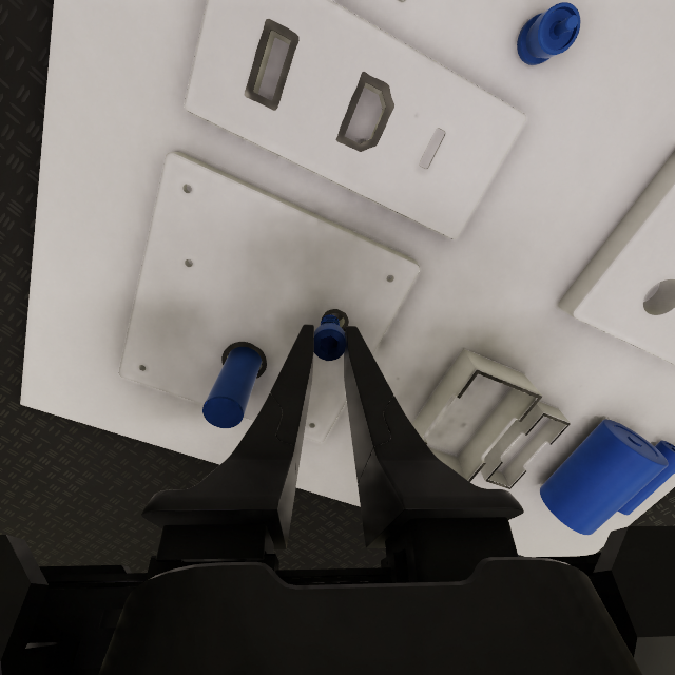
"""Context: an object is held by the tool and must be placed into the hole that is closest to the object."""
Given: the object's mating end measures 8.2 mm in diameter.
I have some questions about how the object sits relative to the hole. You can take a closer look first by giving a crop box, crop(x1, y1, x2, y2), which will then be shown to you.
crop(270, 290, 380, 400)
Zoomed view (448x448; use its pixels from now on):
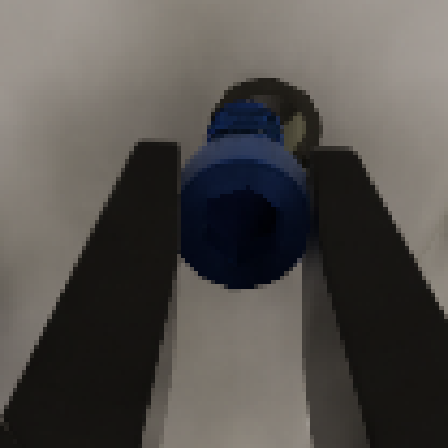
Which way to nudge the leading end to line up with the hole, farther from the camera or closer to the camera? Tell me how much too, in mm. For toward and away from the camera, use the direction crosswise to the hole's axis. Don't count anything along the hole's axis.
2.9 mm farther
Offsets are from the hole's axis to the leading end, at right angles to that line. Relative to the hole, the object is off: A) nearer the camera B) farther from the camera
A
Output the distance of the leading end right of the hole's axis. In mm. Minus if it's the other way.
-2.3
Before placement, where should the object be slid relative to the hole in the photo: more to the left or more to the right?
It should be slid more to the right.
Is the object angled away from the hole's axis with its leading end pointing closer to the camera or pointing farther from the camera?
farther
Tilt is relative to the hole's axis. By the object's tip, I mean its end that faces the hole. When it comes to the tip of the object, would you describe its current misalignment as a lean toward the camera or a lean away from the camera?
Away
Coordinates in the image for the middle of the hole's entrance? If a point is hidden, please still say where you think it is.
(265, 130)
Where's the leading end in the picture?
(244, 135)
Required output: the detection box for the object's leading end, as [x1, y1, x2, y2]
[206, 98, 283, 171]
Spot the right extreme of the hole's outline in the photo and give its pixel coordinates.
(304, 130)
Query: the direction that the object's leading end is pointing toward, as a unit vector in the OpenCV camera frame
[-0.01, -0.33, 0.94]
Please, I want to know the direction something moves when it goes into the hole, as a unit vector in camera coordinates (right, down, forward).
[-0.01, -0.45, 0.89]
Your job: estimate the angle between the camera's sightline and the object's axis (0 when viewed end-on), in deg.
17
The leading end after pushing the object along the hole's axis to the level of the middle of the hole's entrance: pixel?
(245, 107)
